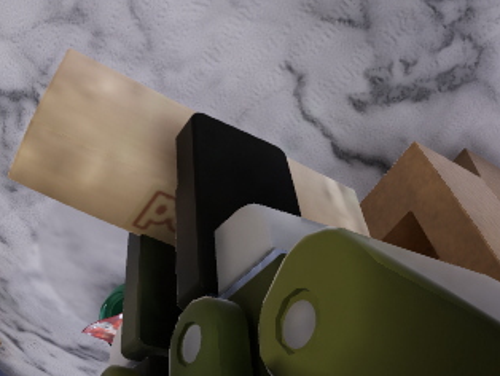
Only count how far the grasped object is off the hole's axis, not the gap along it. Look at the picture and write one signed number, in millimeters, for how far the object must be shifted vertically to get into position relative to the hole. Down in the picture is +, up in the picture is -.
+1.5 mm
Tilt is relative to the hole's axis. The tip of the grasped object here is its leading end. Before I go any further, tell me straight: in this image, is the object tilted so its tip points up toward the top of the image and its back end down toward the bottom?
No
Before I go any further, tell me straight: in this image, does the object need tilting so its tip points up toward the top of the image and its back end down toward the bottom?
Yes
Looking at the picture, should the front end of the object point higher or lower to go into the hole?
higher
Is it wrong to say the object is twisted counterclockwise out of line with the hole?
Yes
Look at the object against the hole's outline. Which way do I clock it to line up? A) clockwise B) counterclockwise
B
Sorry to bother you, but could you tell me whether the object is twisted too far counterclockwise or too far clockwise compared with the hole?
Clockwise
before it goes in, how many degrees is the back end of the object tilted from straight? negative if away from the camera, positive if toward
-3°
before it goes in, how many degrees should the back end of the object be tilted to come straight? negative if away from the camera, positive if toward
+3°
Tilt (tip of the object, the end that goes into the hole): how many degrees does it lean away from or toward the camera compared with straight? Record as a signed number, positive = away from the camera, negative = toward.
-3°
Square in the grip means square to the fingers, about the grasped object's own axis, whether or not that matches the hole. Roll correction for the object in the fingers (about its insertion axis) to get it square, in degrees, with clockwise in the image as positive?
3°
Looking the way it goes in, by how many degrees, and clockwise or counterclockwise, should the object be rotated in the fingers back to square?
It should be rotated 3° clockwise back to square.
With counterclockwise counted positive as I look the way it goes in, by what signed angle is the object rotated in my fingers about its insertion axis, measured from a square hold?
3°
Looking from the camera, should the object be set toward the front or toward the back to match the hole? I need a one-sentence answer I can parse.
It should be set toward the back.
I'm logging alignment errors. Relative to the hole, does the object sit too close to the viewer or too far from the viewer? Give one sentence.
It sits too close to the viewer.
